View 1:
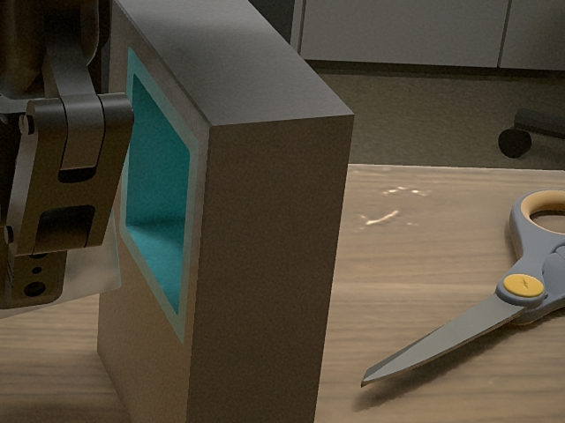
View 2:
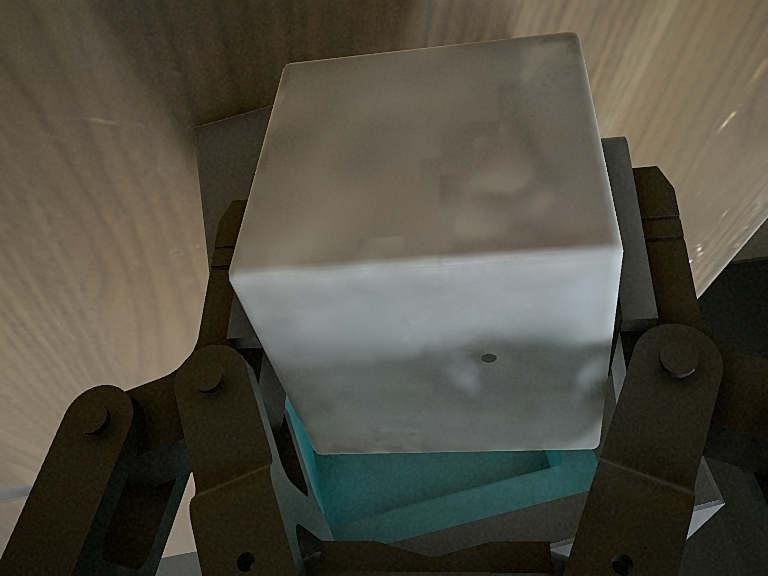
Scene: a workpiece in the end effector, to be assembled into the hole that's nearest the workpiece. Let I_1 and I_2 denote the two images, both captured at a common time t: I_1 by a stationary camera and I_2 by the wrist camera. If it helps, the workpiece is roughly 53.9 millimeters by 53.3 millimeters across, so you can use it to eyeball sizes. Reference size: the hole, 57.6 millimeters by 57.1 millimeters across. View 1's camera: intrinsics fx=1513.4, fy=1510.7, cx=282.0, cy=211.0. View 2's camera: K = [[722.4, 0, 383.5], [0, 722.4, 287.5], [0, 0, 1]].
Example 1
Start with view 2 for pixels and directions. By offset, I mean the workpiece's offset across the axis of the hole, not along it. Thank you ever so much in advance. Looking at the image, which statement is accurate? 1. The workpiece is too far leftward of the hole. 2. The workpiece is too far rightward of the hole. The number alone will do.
2
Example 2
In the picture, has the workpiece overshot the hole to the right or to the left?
It has overshot to the right.
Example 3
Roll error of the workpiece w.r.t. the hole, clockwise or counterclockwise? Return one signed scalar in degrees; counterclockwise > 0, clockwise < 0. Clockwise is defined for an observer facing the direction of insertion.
-14
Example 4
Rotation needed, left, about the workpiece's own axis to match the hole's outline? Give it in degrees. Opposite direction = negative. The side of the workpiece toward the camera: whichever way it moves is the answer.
-14
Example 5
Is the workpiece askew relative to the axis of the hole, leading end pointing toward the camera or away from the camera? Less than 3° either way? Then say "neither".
toward
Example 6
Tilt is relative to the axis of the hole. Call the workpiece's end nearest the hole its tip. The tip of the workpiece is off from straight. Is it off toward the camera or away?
toward
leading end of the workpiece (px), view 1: x=93, y=173
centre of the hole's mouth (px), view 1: x=155, y=191
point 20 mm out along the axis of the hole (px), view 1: x=93, y=197
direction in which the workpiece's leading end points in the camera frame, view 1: [0.94, -0.24, 0.24]
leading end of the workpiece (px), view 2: x=453, y=340
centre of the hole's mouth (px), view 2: x=403, y=378
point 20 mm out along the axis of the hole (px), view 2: x=390, y=342
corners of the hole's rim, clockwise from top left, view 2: x=269, y=308, x=488, y=247, x=565, y=463, x=304, y=533
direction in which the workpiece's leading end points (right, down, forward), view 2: [0.16, 0.64, 0.75]
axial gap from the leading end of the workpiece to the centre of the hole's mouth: 16.4 mm
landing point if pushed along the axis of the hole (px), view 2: x=458, y=370
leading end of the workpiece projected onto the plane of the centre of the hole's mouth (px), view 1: x=143, y=168
